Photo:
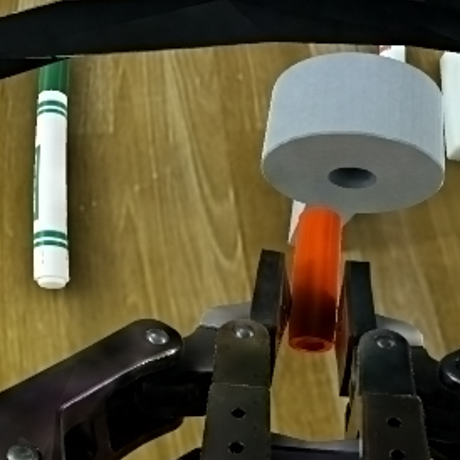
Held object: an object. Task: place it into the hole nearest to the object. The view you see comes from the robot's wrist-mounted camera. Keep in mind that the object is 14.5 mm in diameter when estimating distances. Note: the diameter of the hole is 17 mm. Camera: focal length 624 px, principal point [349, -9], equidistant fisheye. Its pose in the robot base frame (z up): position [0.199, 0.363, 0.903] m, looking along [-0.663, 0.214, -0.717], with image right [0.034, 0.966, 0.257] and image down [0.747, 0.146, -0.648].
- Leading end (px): [320, 219]
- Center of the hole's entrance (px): [352, 178]
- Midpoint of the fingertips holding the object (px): [315, 287]
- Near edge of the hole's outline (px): [353, 167]
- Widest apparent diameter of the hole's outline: 49 px
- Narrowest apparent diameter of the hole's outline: 21 px
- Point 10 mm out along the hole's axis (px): [350, 204]
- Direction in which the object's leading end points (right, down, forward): [0.03, -0.57, 0.82]
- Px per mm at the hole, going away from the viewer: 1.3
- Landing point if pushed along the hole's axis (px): [324, 176]
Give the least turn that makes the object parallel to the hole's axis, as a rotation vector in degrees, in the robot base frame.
[1, 12, 1]
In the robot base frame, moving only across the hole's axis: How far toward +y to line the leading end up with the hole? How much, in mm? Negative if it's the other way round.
9.2
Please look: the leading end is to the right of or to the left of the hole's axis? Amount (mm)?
Left, 9.6 mm
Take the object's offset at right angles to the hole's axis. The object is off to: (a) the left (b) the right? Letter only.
a
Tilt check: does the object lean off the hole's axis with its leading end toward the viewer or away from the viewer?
Away
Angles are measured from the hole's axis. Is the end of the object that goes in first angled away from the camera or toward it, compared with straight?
away
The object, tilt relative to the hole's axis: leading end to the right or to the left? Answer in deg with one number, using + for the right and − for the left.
-1
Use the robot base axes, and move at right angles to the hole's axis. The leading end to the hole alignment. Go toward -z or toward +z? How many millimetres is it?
+z, 2.5 mm
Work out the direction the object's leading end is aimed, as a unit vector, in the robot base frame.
[-0.97, 0.12, -0.21]
